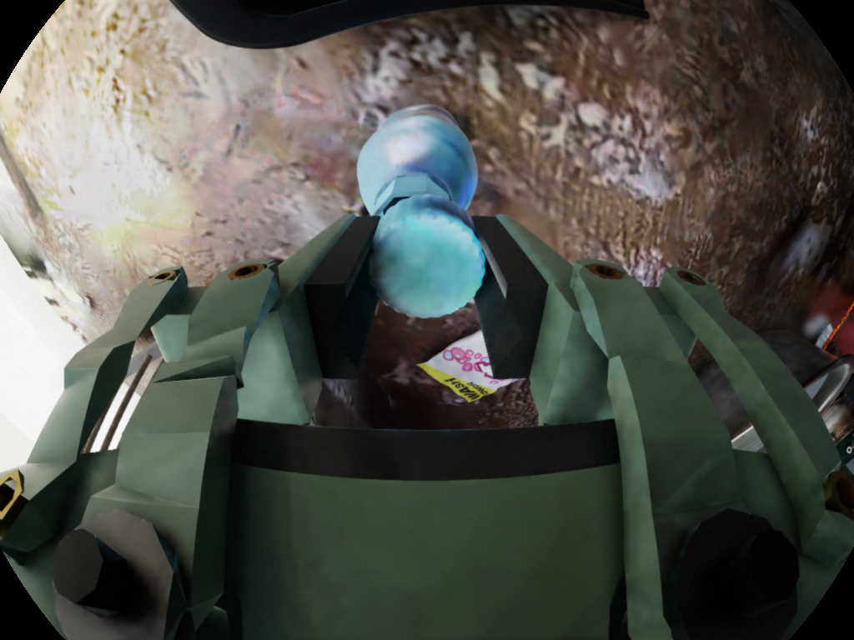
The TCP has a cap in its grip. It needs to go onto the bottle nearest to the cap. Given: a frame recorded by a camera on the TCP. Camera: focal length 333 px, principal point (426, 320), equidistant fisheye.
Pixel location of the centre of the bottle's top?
(412, 228)
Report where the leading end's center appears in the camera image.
(426, 242)
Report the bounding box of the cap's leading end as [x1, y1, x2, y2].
[375, 192, 477, 287]
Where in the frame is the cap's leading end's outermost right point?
(477, 244)
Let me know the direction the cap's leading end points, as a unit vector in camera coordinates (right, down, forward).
[0.00, -0.59, 0.81]
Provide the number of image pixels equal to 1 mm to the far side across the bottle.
2.9
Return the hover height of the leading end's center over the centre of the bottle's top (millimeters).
4
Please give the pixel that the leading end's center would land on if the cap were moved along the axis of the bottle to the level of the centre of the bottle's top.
(426, 237)
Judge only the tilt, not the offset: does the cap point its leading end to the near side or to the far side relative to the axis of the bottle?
Far side
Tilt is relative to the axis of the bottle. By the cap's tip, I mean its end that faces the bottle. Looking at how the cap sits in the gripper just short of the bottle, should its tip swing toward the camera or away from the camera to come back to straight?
Its tip should swing 5° toward the camera.
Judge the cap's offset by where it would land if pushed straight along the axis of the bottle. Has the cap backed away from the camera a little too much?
Yes
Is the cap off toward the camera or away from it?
away
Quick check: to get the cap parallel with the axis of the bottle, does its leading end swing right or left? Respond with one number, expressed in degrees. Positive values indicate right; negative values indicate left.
0
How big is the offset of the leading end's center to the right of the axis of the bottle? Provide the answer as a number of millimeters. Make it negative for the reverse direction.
4
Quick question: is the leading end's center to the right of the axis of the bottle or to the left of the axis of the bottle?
Right
